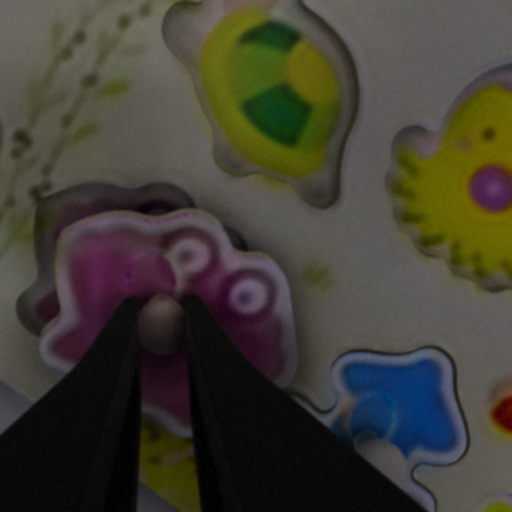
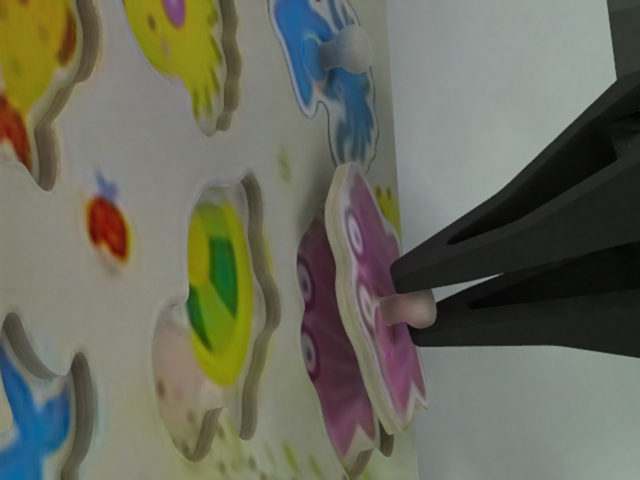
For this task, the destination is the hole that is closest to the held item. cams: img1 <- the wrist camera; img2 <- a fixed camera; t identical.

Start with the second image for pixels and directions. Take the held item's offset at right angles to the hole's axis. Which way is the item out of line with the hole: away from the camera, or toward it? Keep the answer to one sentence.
It is out of line away from the camera.
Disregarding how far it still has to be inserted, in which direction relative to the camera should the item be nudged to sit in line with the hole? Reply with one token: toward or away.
toward
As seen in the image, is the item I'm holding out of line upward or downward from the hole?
upward
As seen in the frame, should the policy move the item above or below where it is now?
Below
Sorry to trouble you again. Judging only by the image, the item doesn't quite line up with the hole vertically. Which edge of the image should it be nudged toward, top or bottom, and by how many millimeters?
Bottom, 8 mm
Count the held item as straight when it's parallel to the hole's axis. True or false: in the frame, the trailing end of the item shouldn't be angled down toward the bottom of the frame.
False
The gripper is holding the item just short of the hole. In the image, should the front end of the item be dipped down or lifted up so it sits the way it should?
up
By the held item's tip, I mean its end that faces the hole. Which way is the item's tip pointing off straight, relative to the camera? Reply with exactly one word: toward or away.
toward
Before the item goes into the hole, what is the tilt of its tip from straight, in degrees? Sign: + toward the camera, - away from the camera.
+4.7°
